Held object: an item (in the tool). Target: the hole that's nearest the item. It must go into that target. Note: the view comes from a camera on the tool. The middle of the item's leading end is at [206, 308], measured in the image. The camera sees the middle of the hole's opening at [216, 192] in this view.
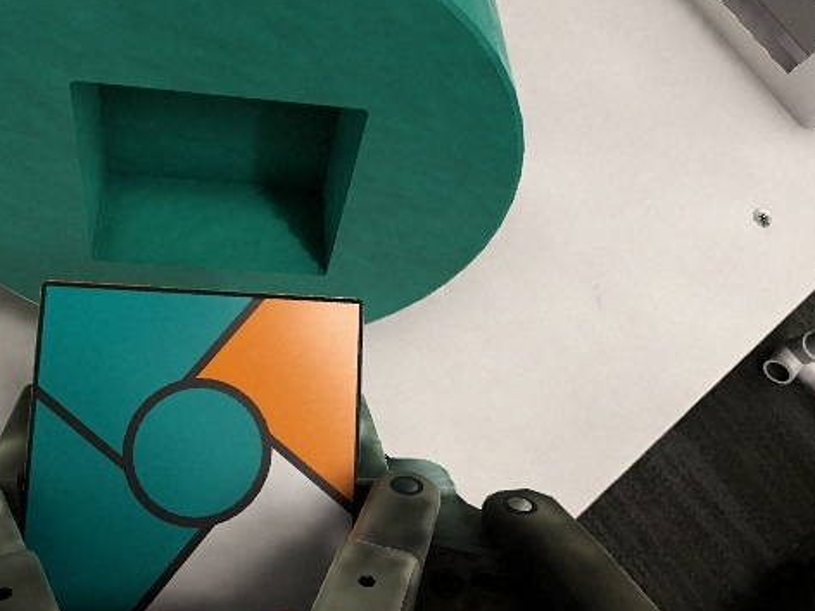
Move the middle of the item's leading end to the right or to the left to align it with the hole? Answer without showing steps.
Right
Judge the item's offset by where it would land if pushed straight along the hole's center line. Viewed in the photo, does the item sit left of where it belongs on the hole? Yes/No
Yes
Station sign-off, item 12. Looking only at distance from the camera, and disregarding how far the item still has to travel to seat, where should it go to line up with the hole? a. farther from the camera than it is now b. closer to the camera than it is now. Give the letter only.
a
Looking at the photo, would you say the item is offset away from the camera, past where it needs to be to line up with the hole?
No
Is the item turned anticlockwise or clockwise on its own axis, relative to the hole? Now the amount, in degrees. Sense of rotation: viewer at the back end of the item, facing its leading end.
0°
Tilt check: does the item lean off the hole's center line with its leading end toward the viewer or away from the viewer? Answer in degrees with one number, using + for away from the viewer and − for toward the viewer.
-26
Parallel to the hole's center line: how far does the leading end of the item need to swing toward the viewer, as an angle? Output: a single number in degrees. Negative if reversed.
-26
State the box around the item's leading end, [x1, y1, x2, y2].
[40, 278, 365, 329]
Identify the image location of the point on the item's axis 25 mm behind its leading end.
[199, 427]
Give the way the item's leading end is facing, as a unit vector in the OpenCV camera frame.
[0.03, -0.99, 0.15]
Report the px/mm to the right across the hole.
4.2
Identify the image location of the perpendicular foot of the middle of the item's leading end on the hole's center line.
[209, 318]
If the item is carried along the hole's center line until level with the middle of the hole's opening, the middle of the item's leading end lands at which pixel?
[214, 182]
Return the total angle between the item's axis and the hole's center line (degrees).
26
